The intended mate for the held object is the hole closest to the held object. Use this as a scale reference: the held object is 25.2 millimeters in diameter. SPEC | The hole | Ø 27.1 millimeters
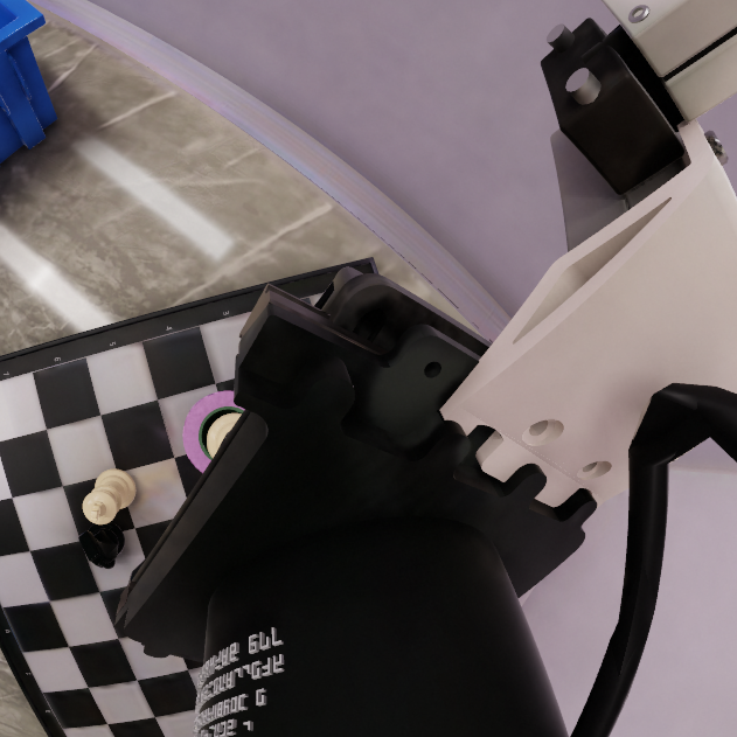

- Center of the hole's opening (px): (228, 436)
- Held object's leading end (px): (233, 440)
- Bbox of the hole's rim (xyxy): [201, 409, 255, 462]
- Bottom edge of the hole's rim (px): (228, 462)
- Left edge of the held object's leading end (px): (206, 440)
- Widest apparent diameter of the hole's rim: 54 px
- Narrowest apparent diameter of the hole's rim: 53 px
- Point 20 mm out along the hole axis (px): (232, 439)

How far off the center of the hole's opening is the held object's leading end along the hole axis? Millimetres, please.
Can't tell exactly from nearly end-on: probably 16 to 40 mm. A look from the side would help.
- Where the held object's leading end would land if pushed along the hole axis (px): (229, 436)

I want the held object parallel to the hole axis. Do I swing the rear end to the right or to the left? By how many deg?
Unclear from this view: somewhere between 35 degrees left and 13 degrees right. A closer look or another angle would help.

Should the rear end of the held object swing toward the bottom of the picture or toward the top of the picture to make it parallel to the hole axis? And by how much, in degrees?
Unclear from this view: somewhere between 45 degrees up and 3 degrees down. I'd look again from closer, or from another side.
